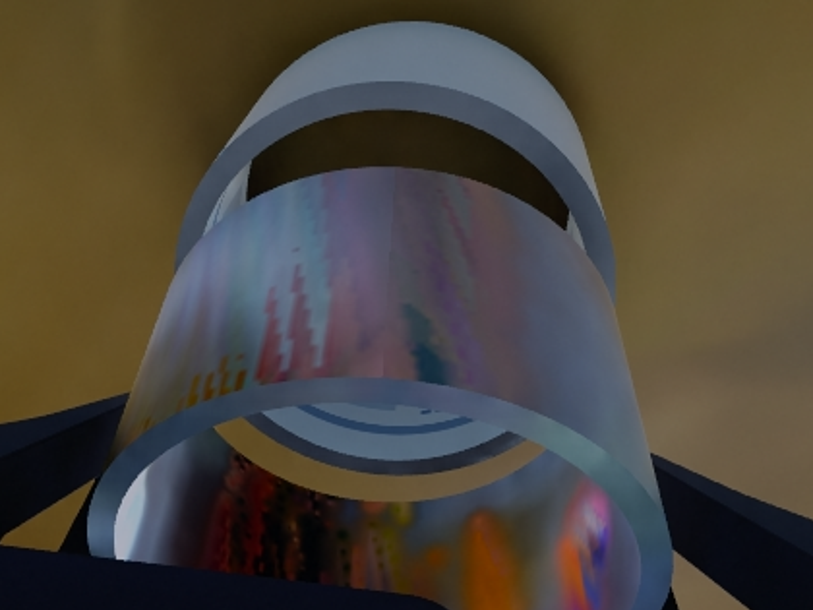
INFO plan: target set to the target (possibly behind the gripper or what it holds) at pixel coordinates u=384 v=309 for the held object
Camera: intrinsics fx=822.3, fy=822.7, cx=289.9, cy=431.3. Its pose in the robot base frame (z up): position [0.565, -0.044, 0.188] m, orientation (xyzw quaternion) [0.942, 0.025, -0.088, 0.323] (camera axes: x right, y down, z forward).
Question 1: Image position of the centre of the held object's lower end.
(380, 373)
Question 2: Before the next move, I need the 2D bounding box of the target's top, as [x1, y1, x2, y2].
[176, 82, 616, 475]
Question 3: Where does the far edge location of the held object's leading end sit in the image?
(353, 510)
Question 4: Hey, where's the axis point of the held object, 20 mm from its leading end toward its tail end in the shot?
(375, 452)
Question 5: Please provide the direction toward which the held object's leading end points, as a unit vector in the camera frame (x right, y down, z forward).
[0.12, -0.72, 0.68]
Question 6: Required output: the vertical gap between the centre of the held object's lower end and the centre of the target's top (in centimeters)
1.3
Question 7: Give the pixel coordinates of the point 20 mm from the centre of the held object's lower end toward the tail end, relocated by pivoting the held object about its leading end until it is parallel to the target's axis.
(369, 438)
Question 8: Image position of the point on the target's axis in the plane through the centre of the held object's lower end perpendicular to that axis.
(377, 345)
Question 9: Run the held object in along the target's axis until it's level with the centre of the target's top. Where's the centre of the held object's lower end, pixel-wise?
(387, 337)
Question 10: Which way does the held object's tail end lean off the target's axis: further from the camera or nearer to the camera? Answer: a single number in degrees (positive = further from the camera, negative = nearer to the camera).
8
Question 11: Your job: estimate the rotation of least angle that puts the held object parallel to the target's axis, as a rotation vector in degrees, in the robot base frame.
[-9, -3, 0]
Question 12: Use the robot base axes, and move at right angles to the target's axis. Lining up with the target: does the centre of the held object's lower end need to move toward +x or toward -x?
-x
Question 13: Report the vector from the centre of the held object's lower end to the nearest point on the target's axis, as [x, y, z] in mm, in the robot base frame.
[-0.8, 6.2, 0.0]
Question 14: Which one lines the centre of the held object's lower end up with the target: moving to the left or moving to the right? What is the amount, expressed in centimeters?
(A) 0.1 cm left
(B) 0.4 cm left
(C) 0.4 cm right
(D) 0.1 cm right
A
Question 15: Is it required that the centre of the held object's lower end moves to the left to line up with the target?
yes
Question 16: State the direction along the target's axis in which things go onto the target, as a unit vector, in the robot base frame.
[0.00, 0.00, -1.00]
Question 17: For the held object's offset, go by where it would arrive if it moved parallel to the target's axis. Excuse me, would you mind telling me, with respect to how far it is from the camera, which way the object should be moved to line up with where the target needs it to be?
Nearer the camera
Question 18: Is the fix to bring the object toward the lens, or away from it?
Toward the lens, 6 mm.
